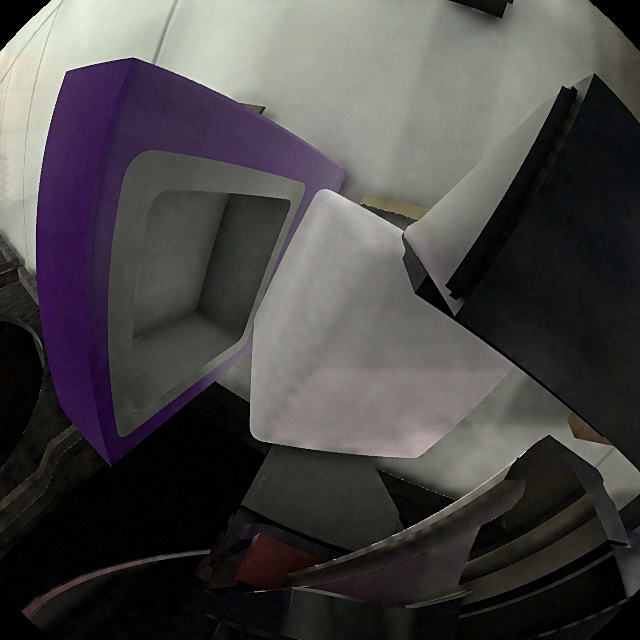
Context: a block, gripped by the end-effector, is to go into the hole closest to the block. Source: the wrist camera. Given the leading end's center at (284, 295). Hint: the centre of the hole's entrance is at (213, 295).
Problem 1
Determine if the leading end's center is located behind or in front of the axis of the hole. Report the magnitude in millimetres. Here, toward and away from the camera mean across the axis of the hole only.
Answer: Behind, 2 mm
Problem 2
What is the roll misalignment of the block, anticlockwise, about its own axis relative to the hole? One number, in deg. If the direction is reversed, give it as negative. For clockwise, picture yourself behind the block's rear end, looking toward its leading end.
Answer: 1.7
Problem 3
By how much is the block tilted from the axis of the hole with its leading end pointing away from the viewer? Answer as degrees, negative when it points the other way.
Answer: -29.5
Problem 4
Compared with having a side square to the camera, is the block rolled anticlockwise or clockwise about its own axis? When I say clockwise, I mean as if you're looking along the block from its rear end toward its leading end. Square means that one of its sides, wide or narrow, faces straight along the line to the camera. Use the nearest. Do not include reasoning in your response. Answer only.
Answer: Anticlockwise
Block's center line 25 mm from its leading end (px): (348, 319)
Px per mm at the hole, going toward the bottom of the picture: 2.9
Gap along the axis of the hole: 21 mm
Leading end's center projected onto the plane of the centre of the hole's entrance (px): (233, 266)
